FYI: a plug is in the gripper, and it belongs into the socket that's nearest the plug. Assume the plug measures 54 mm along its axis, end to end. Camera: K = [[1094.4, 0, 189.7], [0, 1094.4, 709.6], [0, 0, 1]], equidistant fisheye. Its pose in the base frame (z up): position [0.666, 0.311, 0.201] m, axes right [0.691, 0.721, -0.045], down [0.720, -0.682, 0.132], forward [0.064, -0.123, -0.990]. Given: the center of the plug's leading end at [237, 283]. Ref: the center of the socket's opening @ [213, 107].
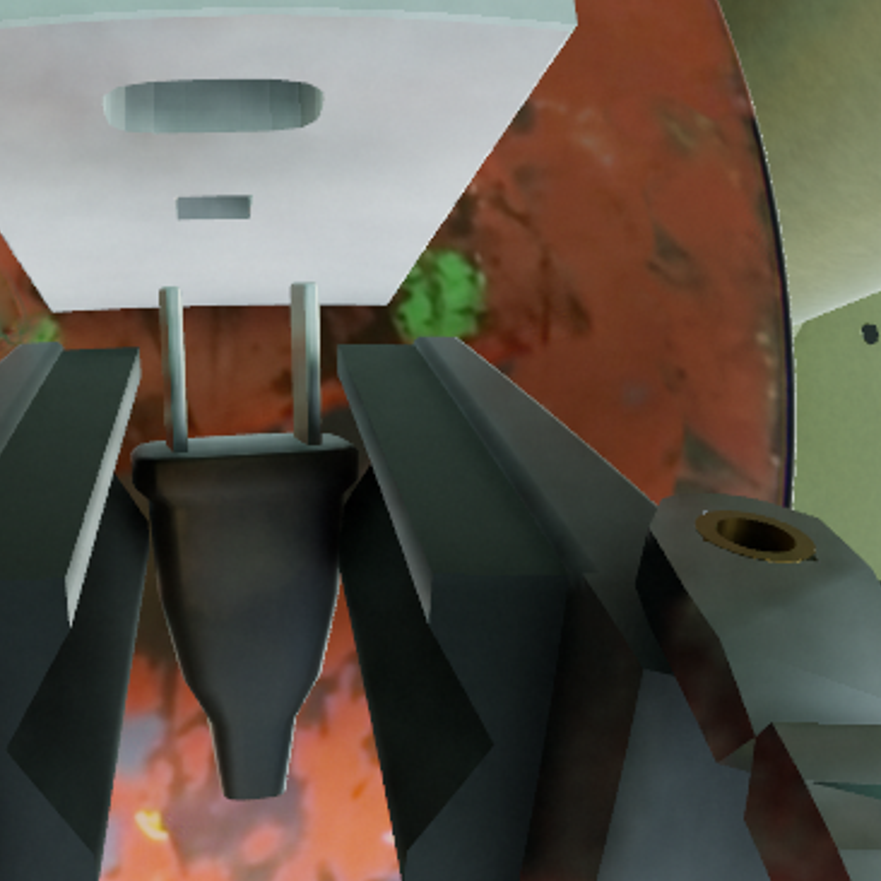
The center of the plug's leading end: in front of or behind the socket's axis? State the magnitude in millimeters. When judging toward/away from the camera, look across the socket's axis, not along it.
in front, 4.4 mm
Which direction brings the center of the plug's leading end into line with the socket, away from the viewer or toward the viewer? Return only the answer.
away
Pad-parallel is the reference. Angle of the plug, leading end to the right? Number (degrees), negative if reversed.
-1
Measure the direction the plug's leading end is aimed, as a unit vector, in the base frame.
[-0.72, 0.65, 0.26]
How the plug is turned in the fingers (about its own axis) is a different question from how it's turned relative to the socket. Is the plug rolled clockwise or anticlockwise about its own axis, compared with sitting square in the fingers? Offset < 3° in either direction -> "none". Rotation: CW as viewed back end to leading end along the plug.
clockwise
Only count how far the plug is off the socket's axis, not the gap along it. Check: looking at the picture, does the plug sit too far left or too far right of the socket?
Too far right
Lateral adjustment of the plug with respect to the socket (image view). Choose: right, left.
Left
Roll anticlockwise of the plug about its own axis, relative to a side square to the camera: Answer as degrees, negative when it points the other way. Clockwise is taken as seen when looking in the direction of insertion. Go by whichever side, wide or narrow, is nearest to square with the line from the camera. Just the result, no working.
-11
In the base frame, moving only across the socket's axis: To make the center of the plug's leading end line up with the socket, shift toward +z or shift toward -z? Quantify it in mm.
-z, 4.4 mm
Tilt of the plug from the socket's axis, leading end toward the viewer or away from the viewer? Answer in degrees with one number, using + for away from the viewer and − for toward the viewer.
-15
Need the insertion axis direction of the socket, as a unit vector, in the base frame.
[-0.74, 0.67, 0.00]
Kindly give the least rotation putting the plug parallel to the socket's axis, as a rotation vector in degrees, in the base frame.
[-10, -11, 0]
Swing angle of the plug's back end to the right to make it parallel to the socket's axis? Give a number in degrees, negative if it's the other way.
-1
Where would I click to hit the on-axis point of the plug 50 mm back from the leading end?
[251, 756]
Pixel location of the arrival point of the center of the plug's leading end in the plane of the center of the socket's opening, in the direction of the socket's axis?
[230, 89]
